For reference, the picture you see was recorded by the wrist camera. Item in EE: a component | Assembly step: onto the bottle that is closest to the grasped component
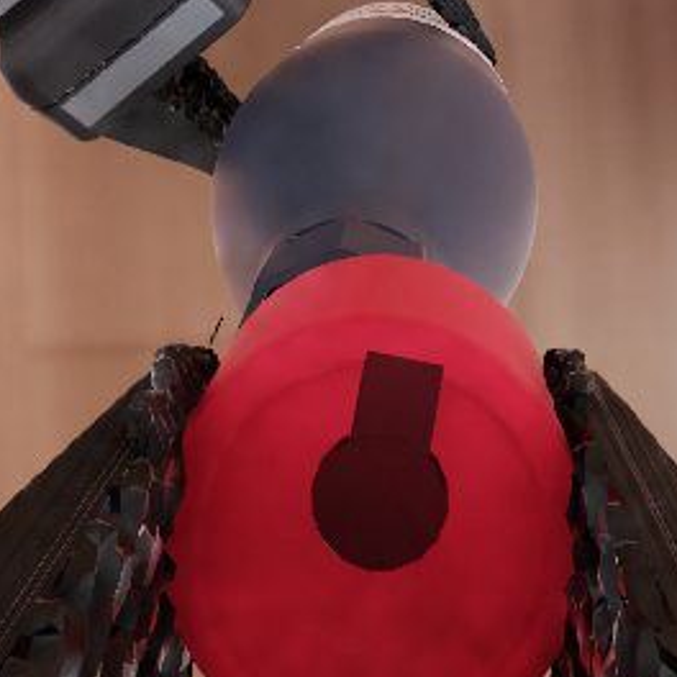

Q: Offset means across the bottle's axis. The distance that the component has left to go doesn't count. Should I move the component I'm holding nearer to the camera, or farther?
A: I should move it farther.
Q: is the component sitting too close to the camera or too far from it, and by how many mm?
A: too close to the camera, 4.8 mm
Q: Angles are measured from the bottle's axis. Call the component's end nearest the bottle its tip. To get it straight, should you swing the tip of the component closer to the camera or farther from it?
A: closer
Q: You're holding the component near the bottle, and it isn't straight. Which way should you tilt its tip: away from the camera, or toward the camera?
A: toward
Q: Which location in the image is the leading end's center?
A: (382, 431)
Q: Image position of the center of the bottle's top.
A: (339, 365)
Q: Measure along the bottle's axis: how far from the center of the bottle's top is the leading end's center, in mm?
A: 24.3 mm
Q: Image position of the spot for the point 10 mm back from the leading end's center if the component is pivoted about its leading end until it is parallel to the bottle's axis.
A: (376, 489)
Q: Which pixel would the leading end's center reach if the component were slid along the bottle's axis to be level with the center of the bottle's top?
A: (391, 331)
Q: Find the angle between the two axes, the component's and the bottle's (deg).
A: 2.3 degrees
